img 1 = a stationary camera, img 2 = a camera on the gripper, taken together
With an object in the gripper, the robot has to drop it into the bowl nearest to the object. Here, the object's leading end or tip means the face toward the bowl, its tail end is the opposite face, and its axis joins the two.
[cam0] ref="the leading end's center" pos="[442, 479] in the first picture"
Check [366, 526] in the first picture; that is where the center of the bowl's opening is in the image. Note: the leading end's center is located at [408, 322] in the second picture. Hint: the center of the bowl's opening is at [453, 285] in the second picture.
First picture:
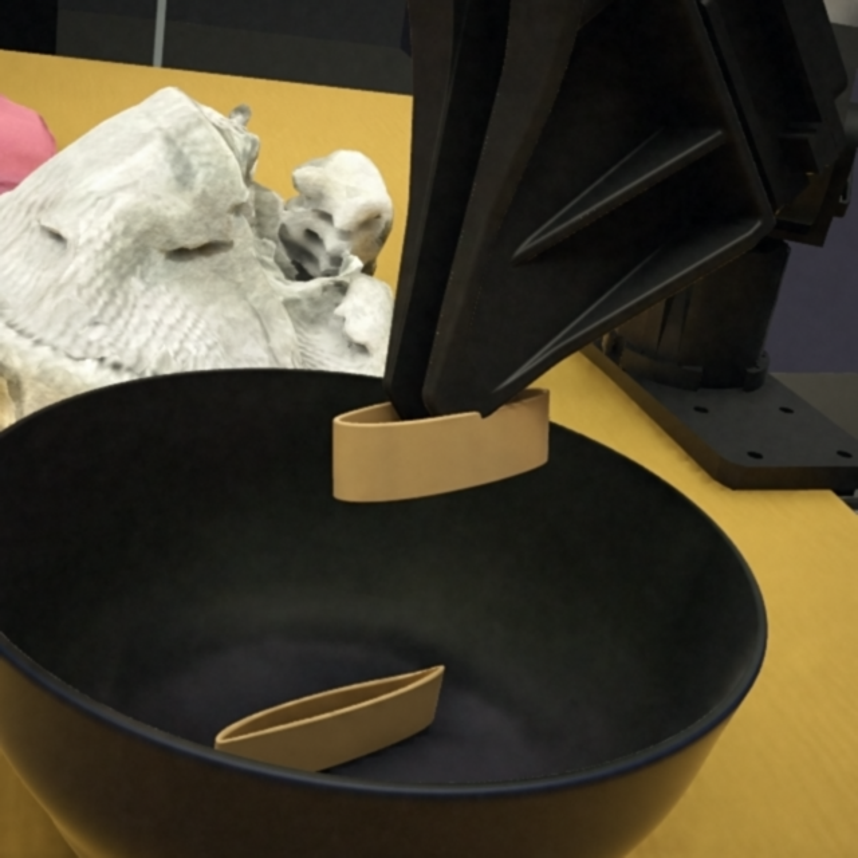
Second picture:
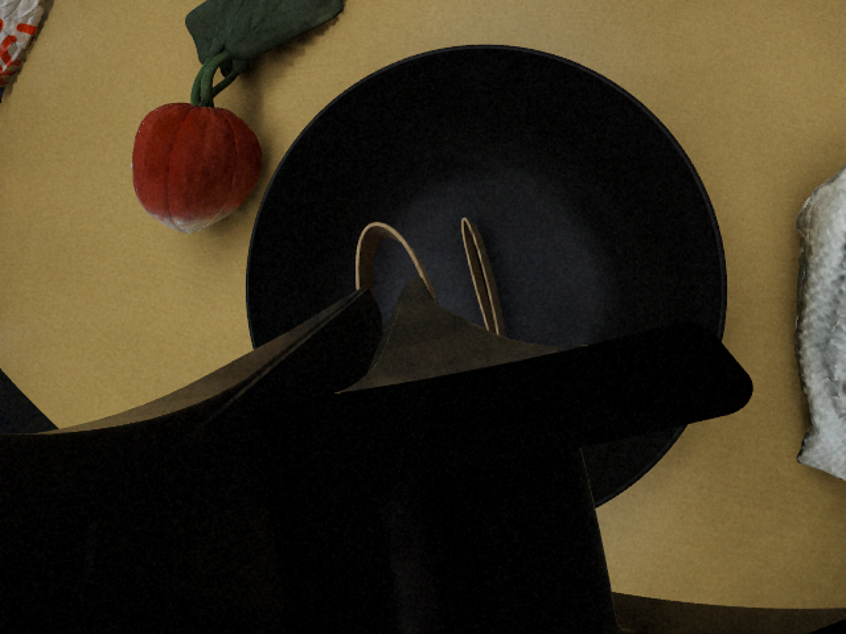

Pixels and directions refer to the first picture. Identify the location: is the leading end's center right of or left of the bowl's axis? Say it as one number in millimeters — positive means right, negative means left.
14.0
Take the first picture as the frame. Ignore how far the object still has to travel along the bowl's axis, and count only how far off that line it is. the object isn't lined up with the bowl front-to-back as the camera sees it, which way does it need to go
back, away from the camera
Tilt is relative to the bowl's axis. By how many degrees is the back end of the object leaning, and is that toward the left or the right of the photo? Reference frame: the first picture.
9°, toward the left.
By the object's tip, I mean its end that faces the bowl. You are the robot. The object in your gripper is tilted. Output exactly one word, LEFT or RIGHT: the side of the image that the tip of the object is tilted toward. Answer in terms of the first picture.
RIGHT
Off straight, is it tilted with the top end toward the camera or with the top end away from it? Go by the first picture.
Top away
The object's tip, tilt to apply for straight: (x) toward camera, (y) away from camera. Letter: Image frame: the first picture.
y
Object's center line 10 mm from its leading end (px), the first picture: [443, 432]
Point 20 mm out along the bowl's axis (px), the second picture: [433, 282]
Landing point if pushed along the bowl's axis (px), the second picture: [426, 320]
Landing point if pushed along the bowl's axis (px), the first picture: [430, 544]
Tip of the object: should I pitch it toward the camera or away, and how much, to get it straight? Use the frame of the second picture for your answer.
Toward, 12°
